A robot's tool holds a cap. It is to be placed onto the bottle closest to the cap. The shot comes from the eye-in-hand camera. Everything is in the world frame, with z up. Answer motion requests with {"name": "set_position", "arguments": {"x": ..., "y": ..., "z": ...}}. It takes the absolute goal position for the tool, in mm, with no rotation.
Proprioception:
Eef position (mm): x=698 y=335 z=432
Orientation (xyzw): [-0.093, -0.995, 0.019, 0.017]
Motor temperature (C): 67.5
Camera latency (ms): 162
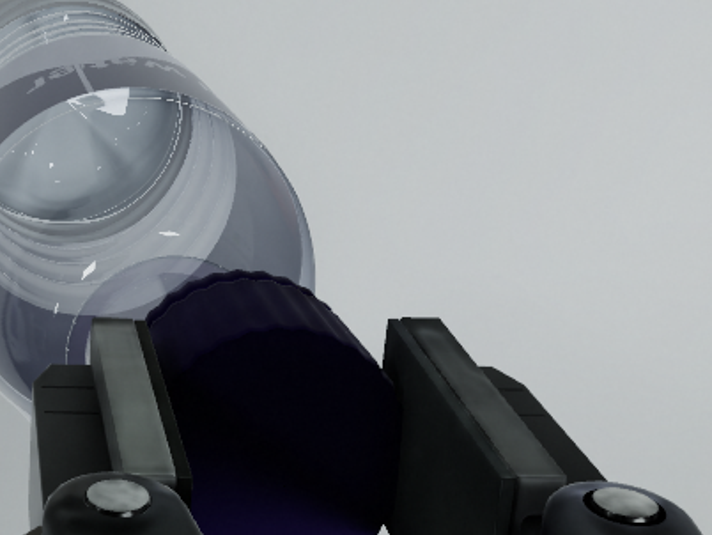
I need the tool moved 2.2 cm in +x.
{"name": "set_position", "arguments": {"x": 720, "y": 335, "z": 432}}
